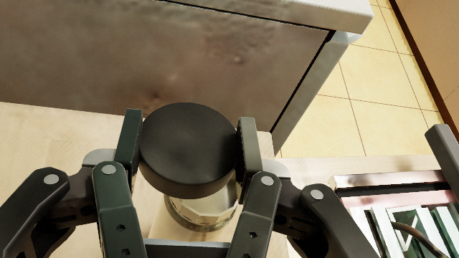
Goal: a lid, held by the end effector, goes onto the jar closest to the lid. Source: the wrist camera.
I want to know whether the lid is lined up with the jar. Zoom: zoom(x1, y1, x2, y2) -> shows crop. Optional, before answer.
zoom(60, 28, 290, 258)
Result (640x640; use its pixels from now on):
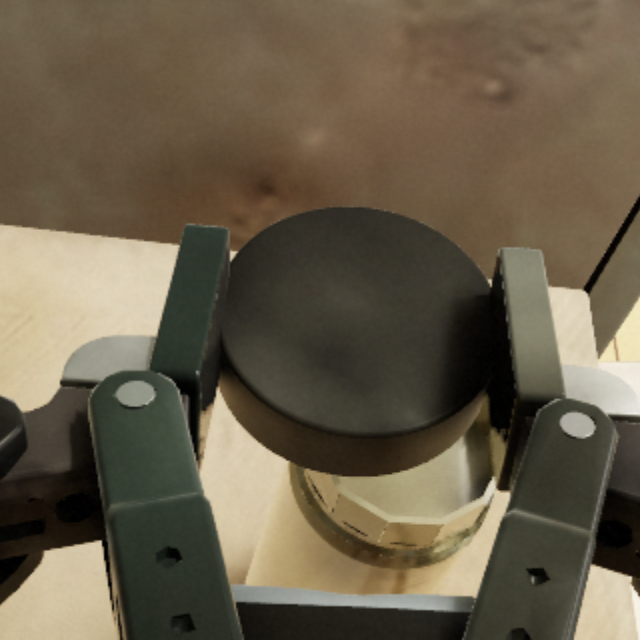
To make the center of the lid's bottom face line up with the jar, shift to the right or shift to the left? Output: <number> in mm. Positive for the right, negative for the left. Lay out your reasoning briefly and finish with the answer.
Bottom at (353, 357), jar at (412, 430)
Gap along the axis ≈ 34.7 mm
Pushed straight on, it lands at (319, 449)
Its miss has a component of 77.8 px to the left
Scale that way ≈ 5.01 px/mm
Offset = 77.8 / 5.01 = 15.5 mm
Answer: 15.5
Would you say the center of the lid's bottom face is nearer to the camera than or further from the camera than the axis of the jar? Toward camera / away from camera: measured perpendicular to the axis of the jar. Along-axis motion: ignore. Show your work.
Bottom at (353, 357), jar at (412, 430)
Gap along the axis ≈ 34.7 mm
Pushed straight on, it lands at (319, 449)
Its miss has a component of 52.7 px nearer to the camera
Scale that way ≈ 4.37 px/mm
Offset = 52.7 / 4.37 = 12.1 mm
Answer: nearer
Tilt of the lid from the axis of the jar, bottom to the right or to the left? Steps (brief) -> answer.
Bottom at (353, 357)
10 mm back along its center line: (360, 323)
If it were straight, that would be at (364, 325)
The difference has a component of 5.4 px to the left
At about 5.99 px/mm, that's 5.4 / 5.99 = 0.9 mm
Its back end leans asin(0.9 / 10) = 5° that way, so its bottom points to the right
Answer: right
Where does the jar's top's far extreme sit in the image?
(443, 353)
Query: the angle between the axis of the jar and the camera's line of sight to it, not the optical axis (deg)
32 deg
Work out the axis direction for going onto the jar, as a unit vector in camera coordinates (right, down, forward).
[-0.27, 0.57, 0.77]
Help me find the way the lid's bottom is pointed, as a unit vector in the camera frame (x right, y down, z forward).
[-0.18, 0.61, 0.77]
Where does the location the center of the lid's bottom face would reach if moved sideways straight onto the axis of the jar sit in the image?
(456, 339)
